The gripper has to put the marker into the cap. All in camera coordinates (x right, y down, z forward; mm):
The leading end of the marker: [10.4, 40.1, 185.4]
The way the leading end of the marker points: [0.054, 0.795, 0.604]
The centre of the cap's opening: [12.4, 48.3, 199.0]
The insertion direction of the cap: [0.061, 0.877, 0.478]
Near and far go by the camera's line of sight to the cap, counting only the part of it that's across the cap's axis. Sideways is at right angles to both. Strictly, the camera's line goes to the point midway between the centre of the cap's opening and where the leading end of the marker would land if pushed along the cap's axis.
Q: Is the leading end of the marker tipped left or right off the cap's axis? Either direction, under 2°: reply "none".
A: none
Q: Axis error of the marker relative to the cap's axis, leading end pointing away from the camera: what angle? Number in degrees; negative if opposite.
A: 9
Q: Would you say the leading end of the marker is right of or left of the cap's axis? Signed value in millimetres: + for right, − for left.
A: -1.0
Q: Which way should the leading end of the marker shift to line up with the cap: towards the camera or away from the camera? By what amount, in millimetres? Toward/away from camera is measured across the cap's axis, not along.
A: away, 8.1 mm
